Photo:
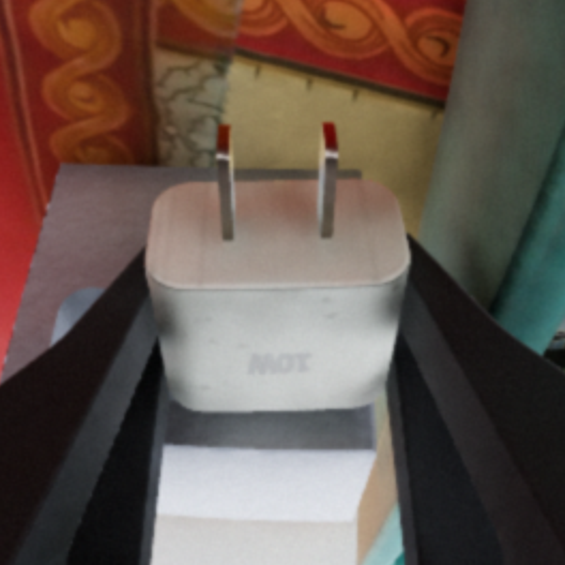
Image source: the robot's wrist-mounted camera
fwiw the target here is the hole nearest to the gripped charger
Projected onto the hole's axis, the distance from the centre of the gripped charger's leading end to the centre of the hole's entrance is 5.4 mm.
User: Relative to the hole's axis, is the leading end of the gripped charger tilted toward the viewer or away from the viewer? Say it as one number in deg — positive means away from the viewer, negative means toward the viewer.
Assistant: -8.6
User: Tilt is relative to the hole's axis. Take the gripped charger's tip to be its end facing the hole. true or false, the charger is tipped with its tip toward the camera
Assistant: true
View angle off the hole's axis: 29.3°
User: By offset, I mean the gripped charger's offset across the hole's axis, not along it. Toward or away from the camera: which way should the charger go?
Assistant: Away from the camera
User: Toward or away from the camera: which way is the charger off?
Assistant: Toward the camera
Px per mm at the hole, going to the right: 5.7
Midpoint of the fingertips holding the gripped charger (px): (276, 268)
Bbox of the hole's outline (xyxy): [47, 287, 250, 402]
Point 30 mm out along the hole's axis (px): (117, 244)
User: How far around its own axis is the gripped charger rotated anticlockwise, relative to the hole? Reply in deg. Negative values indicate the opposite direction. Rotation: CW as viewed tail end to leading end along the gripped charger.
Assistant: 3.4
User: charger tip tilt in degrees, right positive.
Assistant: -2.4
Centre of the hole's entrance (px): (148, 342)
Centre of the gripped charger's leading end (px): (276, 360)
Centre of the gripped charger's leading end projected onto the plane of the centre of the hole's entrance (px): (277, 374)
